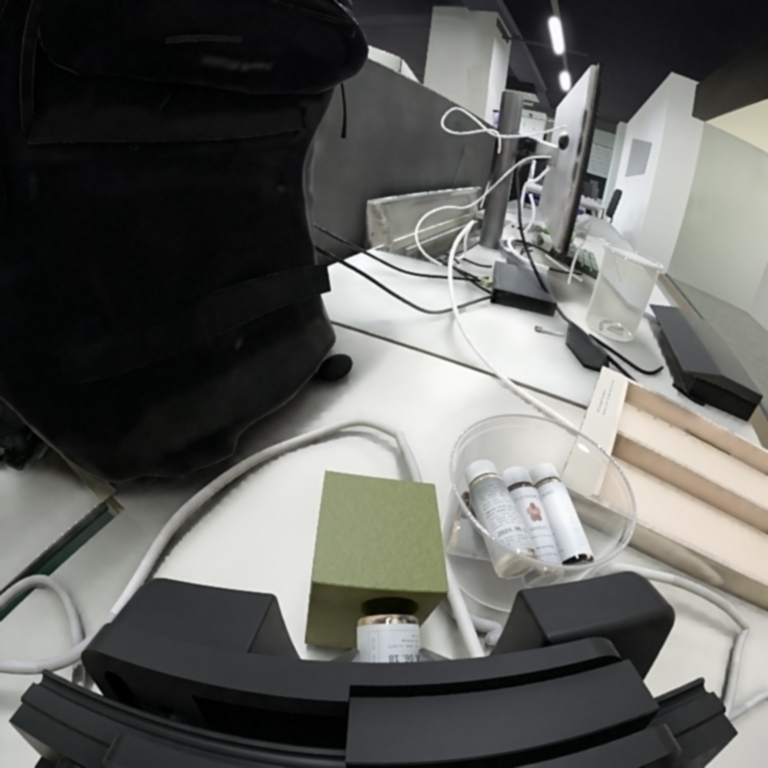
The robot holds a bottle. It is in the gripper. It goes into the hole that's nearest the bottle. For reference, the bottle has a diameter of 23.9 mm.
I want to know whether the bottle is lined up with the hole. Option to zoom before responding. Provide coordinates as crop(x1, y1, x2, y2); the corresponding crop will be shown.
crop(320, 550, 440, 670)
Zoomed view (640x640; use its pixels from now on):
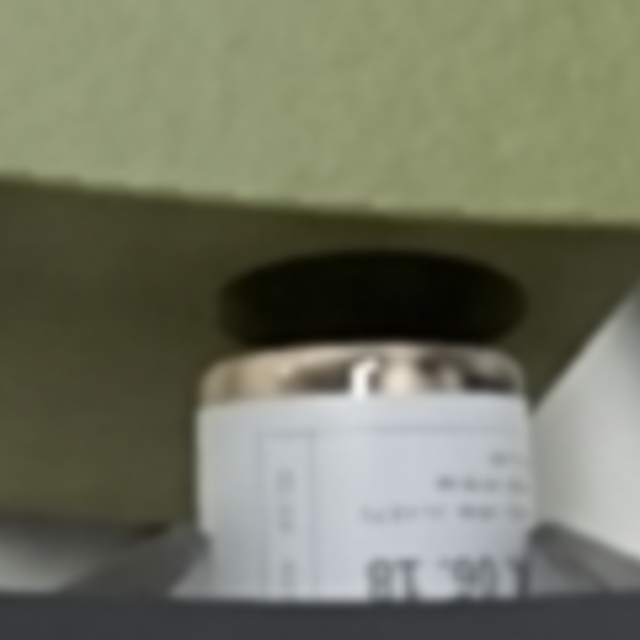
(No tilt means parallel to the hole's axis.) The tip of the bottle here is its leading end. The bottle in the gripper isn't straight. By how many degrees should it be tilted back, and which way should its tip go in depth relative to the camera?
13.3°, tip away from the camera
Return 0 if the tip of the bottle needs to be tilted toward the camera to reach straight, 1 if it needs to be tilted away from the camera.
1
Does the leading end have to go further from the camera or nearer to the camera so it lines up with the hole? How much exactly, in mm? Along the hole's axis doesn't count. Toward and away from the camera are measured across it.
Further, 3.6 mm
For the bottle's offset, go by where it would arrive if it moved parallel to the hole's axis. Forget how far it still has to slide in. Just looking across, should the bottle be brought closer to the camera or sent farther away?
farther away
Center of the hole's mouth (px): (369, 312)
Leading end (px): (360, 363)
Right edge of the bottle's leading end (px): (518, 356)
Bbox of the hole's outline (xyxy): [208, 250, 530, 367]
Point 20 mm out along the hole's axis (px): (374, 551)
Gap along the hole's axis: 5.8 mm
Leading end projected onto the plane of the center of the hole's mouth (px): (359, 295)
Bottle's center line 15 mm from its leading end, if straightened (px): (364, 548)
